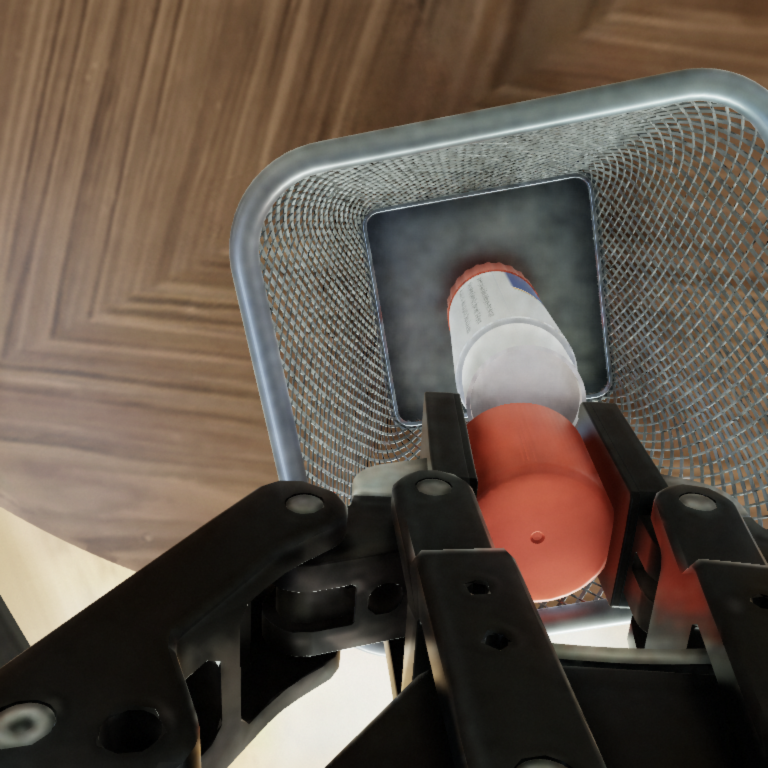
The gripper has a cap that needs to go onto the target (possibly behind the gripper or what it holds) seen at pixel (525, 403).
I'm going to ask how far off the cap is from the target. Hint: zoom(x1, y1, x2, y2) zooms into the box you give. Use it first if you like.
zoom(270, 240, 700, 670)
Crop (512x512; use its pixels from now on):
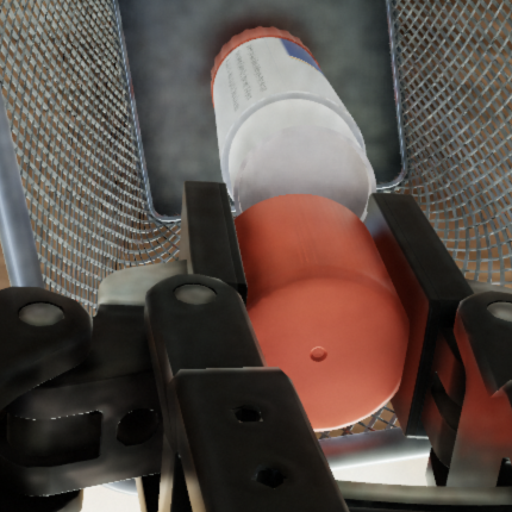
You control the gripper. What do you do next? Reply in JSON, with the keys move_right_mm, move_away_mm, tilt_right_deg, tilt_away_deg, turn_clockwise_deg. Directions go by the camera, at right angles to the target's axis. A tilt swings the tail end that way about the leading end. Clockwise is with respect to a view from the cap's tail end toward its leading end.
{"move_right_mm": 5.2, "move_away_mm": -10.3, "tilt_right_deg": 0, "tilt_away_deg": -6, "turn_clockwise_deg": 0}
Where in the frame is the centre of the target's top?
[304, 194]
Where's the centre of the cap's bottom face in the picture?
[294, 269]
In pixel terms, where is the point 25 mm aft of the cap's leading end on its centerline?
[317, 351]
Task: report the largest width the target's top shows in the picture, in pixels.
144 px
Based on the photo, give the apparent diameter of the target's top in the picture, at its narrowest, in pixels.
134 px
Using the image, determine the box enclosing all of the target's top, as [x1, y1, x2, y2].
[233, 125, 376, 260]
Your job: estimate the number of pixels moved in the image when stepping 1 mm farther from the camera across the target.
5.9
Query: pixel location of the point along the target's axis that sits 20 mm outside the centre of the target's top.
[319, 235]
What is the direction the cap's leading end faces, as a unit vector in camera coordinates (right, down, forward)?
[0.01, -0.37, 0.93]
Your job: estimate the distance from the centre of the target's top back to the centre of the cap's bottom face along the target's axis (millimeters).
4.1 mm
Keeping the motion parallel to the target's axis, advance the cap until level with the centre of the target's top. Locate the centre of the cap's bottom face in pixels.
[291, 260]
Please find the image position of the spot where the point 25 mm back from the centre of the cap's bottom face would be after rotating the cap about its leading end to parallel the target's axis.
[312, 335]
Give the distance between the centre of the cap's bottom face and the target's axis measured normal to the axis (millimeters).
11.6 mm
